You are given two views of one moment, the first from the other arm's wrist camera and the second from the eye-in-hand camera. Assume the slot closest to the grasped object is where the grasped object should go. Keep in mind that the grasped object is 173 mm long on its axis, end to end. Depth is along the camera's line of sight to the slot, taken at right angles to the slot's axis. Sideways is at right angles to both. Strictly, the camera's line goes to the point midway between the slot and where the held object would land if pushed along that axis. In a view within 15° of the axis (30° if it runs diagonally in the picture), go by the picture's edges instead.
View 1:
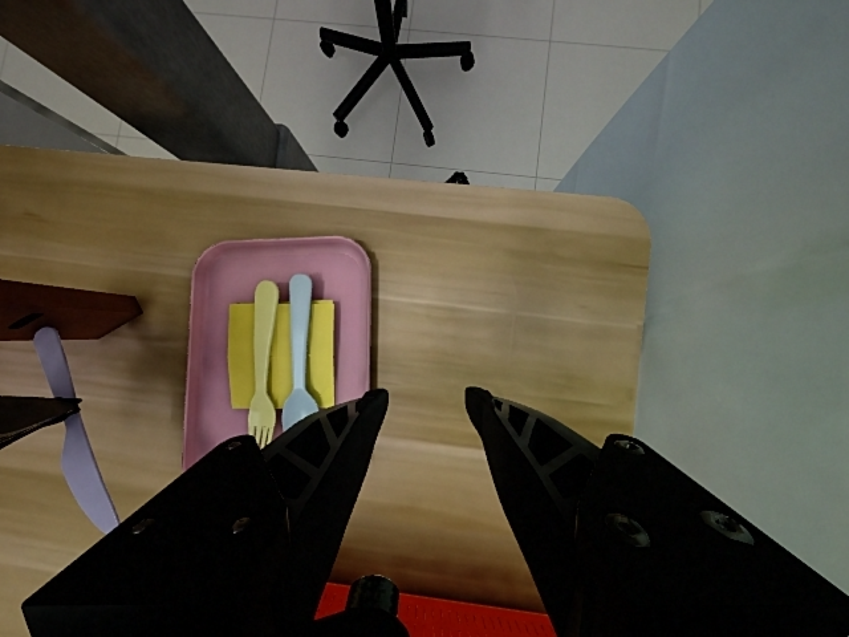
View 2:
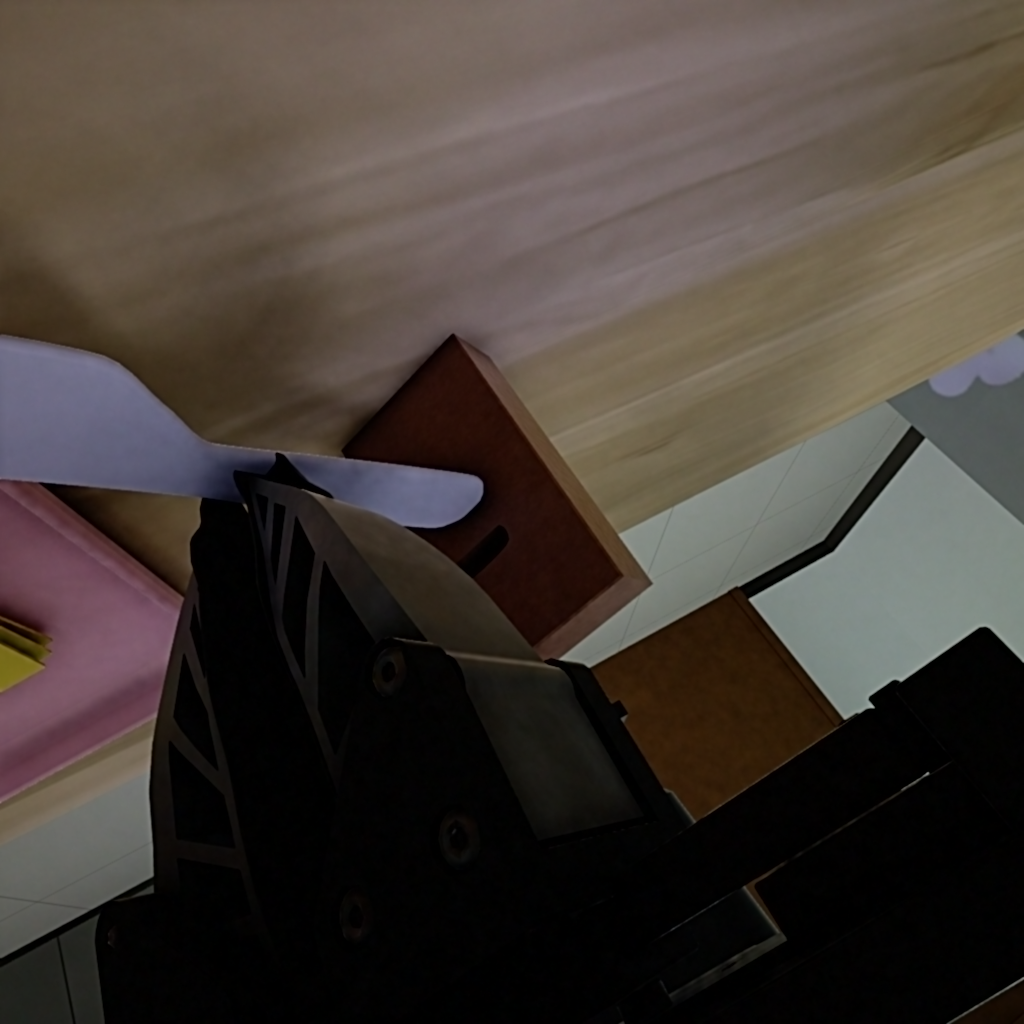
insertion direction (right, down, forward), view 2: [0.52, 0.18, 0.84]
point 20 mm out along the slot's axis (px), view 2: (431, 550)
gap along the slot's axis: 2.3 mm
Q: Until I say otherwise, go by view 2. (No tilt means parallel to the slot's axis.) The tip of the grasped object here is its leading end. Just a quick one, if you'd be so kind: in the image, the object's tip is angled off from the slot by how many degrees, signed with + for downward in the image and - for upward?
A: -4.8°
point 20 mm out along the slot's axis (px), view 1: (35, 343)
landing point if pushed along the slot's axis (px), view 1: (41, 326)
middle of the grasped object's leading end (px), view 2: (470, 506)
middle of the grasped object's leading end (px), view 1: (42, 328)
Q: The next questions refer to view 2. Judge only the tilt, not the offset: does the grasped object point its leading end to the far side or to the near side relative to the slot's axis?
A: far side
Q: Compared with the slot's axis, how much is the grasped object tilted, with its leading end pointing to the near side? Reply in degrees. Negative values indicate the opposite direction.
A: -4.3
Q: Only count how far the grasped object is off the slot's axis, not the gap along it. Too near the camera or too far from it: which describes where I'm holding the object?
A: Too far from it.
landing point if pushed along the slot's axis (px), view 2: (474, 508)
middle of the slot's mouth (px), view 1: (25, 320)
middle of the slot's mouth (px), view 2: (476, 559)
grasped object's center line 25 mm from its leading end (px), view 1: (50, 355)
